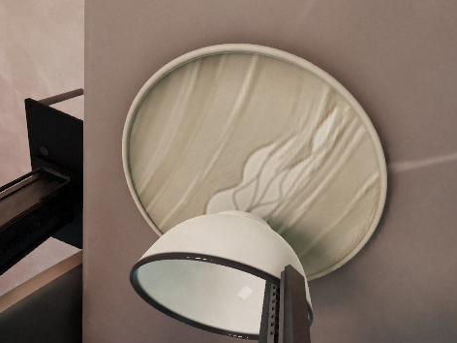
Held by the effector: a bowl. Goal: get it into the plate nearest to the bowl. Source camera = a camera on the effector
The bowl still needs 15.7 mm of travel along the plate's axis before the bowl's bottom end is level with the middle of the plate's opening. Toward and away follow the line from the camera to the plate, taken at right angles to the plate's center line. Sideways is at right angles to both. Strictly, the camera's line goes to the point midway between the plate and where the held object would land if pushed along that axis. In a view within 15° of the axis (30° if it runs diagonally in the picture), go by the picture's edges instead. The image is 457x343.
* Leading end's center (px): (241, 230)
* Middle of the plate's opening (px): (244, 191)
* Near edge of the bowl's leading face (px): (251, 212)
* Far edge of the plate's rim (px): (209, 270)
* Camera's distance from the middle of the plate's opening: 22.6 cm
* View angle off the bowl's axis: 57°
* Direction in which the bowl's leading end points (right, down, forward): [0.18, -0.72, 0.67]
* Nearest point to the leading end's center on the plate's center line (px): (239, 202)
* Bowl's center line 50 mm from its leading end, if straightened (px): (220, 280)
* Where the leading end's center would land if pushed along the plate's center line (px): (247, 217)
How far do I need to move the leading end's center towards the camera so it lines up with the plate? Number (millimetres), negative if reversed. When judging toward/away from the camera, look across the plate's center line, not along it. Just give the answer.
22.2
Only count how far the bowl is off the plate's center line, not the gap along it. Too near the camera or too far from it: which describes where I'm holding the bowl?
Too far from it.
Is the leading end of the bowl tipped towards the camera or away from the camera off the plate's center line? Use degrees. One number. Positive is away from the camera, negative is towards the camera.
-15
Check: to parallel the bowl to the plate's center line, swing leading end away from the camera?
Yes
